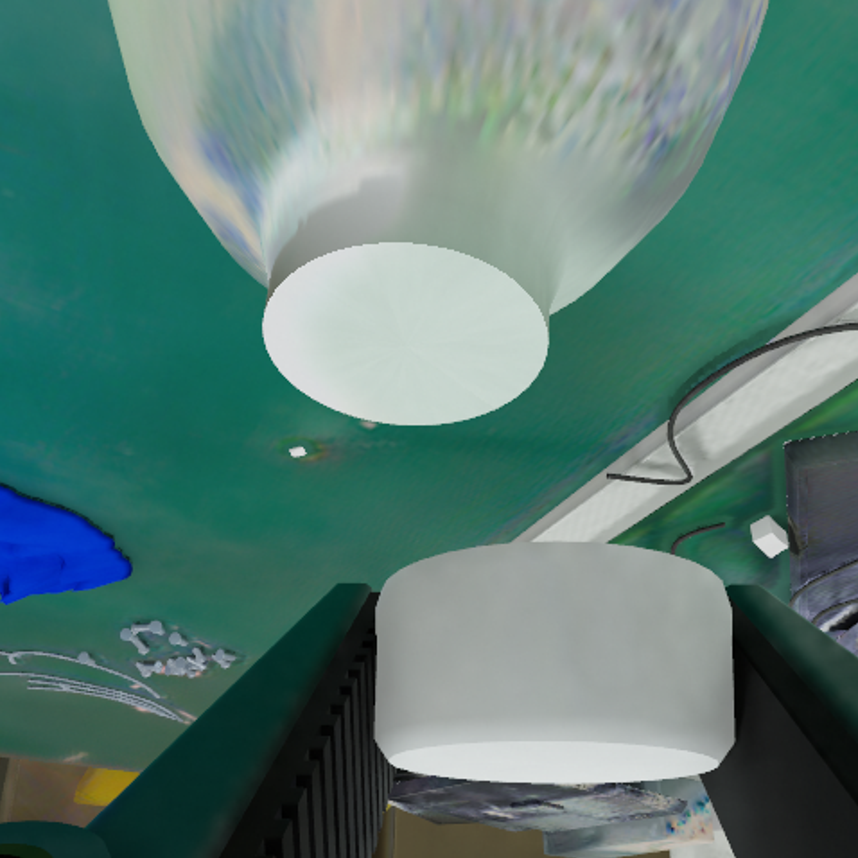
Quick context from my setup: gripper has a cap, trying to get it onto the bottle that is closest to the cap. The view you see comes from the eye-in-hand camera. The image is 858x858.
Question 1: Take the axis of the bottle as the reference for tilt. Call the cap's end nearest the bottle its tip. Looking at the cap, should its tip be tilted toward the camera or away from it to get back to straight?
away
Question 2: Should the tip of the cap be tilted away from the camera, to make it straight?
Yes
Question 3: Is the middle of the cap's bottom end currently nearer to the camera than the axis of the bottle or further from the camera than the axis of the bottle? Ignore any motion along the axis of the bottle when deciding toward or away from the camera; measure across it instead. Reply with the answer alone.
further
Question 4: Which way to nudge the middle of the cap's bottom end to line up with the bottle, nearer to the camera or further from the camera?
nearer
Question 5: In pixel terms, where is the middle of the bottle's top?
(406, 346)
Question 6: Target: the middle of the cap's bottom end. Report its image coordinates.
(550, 600)
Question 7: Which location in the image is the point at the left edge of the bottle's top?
(264, 345)
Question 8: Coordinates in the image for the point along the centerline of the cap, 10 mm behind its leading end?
(551, 695)
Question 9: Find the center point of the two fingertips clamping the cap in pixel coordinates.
(545, 674)
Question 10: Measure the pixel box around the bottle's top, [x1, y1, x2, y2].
[262, 242, 547, 425]
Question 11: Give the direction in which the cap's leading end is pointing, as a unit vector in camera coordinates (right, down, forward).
[0.02, -0.96, 0.29]
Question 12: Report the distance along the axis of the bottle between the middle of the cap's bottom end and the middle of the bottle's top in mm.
25 mm
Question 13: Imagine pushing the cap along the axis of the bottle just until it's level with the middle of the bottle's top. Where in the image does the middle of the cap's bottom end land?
(546, 394)
